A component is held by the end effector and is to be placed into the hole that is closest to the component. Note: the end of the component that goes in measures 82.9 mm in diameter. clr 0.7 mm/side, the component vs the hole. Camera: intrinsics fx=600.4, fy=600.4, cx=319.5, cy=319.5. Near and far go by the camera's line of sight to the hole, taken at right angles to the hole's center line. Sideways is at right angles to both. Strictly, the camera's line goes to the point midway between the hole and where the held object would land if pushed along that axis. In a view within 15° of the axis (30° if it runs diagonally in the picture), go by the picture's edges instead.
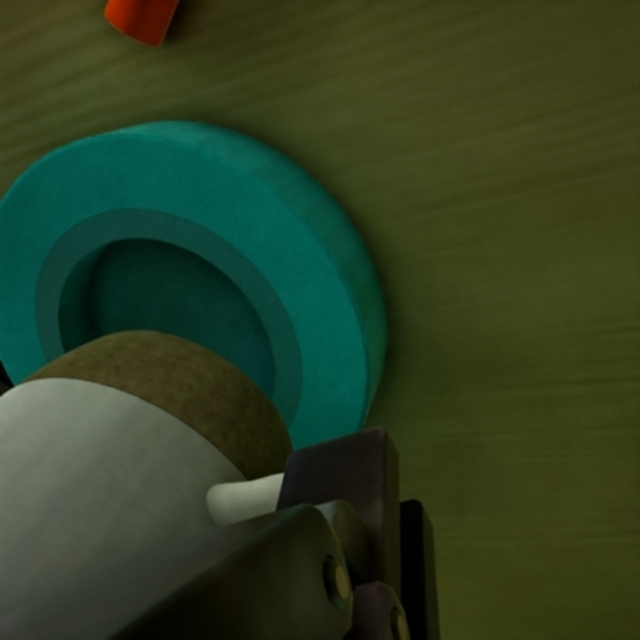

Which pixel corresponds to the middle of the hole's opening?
[162, 353]
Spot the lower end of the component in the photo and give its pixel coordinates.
[182, 428]
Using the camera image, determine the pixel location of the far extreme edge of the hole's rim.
[107, 415]
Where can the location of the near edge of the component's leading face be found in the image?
[246, 369]
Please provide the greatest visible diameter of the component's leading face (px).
242 px
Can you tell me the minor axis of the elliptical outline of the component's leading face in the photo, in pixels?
151 px
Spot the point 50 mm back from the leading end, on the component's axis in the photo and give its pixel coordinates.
[84, 566]
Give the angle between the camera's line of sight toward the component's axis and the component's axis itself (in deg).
53°
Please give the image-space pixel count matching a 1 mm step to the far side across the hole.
2.2
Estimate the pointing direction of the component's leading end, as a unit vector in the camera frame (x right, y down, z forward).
[0.30, -0.53, 0.79]
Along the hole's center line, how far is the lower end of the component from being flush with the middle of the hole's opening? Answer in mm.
27.6 mm
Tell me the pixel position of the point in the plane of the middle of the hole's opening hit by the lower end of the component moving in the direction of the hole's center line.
[219, 382]
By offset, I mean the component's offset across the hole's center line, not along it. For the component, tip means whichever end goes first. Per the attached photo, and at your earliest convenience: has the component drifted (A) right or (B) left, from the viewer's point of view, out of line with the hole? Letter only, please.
A
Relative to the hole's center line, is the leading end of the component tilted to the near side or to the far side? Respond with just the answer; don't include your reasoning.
Near side
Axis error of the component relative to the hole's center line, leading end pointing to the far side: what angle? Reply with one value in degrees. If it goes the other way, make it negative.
-7
